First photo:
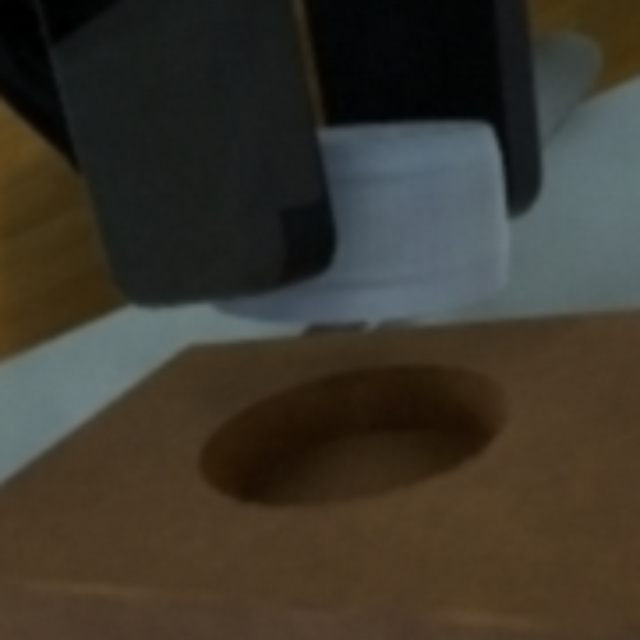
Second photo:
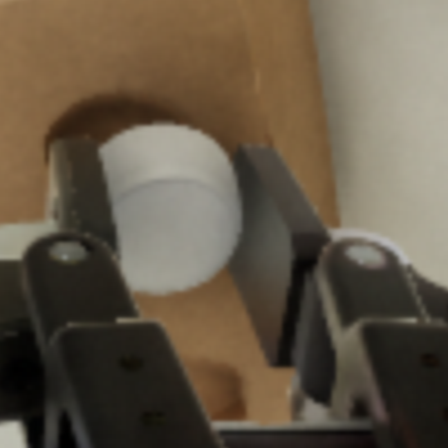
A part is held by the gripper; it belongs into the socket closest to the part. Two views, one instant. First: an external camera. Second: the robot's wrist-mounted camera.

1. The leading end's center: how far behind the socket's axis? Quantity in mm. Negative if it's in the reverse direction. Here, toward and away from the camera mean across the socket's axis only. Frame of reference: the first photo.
5.5

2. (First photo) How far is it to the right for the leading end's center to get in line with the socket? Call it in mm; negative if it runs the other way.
-3.0

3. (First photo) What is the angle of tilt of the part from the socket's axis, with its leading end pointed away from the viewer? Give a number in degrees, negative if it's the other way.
-2
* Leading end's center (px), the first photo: (354, 285)
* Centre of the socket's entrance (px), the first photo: (350, 425)
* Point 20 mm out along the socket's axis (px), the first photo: (305, 211)
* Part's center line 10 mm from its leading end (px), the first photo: (349, 171)
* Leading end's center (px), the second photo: (156, 192)
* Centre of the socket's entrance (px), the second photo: (121, 165)
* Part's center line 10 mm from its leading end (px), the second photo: (164, 226)
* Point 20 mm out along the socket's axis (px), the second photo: (120, 222)
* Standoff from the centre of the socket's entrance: 11.6 mm
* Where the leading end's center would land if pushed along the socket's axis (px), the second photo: (154, 160)
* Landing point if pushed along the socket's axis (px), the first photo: (376, 398)

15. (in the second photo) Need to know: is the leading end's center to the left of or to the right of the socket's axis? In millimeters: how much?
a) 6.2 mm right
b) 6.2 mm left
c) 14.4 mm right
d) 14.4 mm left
a

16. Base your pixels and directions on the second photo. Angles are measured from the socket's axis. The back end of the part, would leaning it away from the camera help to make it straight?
No
